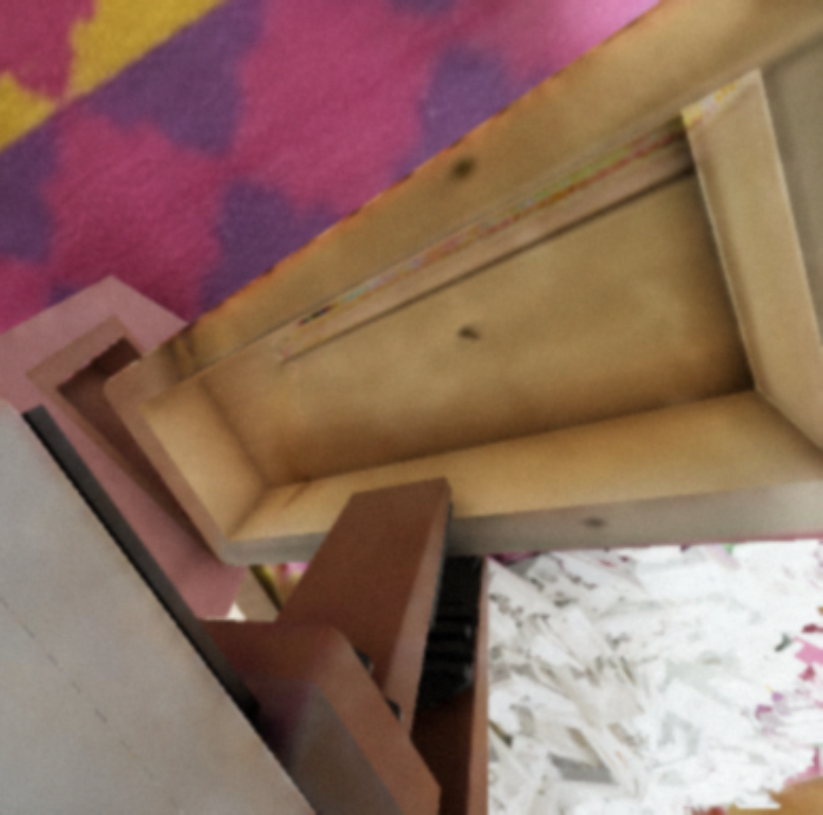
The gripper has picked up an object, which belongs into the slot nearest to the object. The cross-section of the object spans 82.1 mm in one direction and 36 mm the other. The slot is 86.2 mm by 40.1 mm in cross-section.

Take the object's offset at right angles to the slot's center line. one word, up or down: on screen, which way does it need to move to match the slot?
up

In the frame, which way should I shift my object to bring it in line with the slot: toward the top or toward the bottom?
top

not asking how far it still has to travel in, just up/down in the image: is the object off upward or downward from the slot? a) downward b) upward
a

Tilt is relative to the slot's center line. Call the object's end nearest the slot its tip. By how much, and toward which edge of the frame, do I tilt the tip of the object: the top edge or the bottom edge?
2° toward the bottom edge

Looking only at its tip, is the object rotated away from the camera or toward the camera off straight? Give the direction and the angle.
Away from the camera, 5°

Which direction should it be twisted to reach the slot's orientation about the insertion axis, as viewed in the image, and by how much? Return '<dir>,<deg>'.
counterclockwise,10

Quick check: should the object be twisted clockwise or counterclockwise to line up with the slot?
counterclockwise

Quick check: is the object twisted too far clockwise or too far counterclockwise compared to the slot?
clockwise
